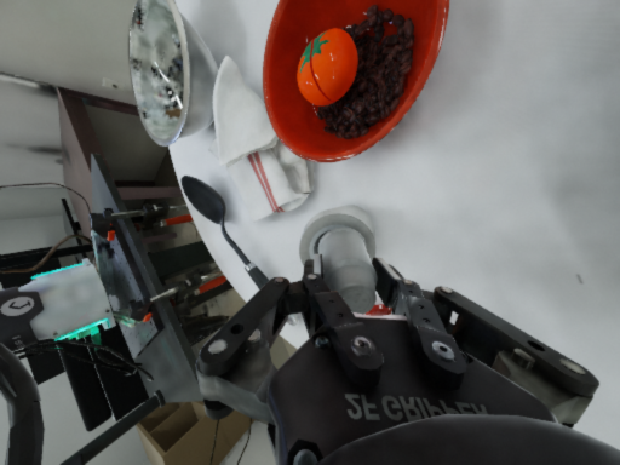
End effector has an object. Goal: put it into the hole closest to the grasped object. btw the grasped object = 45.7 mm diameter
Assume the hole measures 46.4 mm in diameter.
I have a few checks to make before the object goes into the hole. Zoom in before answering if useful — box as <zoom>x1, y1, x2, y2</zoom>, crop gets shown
<zoom>240, 170, 390, 320</zoom>
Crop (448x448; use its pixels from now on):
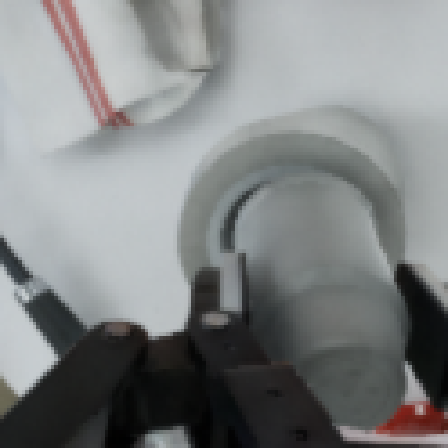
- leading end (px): [304, 234]
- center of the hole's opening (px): [289, 243]
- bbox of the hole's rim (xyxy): [220, 177, 360, 305]
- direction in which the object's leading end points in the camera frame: [0.03, -0.41, 0.91]
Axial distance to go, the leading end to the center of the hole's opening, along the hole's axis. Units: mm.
Hard to tell from this far: about 0 to 14 mm. A closer look would help.
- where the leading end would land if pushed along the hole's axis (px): [303, 231]
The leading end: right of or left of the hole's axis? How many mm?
5.3 mm right
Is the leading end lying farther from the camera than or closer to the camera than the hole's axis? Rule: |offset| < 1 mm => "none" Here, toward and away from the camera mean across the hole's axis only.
closer
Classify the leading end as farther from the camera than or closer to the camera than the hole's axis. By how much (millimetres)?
3.5 mm closer
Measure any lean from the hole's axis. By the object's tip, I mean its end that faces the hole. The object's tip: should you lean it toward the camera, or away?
away
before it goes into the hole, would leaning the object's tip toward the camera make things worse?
yes
